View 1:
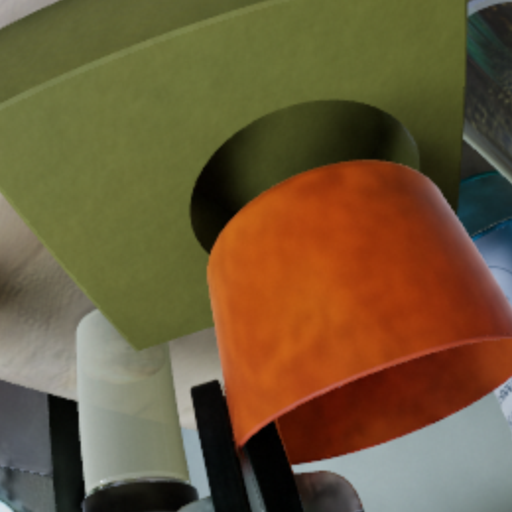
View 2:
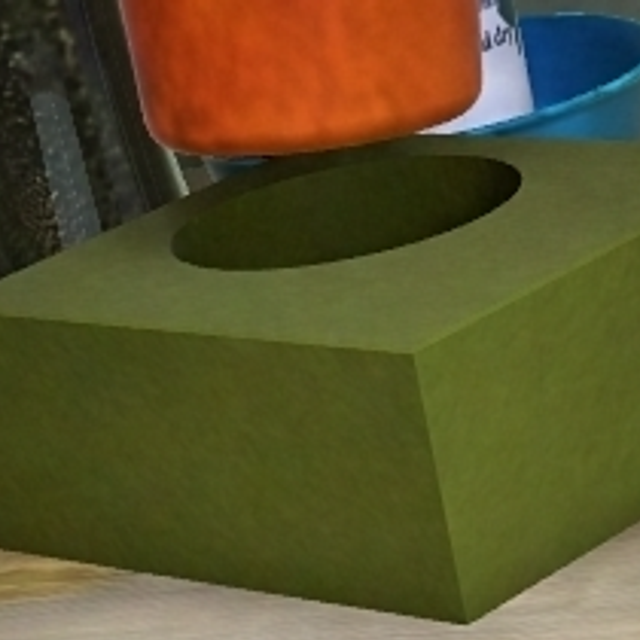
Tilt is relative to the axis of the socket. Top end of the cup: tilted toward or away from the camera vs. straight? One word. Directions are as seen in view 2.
away
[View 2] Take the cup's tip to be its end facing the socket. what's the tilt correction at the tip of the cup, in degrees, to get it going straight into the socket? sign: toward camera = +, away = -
-5°
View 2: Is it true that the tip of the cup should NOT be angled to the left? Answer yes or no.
yes
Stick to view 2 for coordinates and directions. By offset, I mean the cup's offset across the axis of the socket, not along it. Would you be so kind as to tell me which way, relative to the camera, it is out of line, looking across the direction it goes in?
Toward the camera
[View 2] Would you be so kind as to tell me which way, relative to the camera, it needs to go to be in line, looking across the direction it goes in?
Away from the camera
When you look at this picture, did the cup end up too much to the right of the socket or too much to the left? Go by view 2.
left
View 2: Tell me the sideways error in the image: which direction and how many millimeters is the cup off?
Left, 2.1 mm
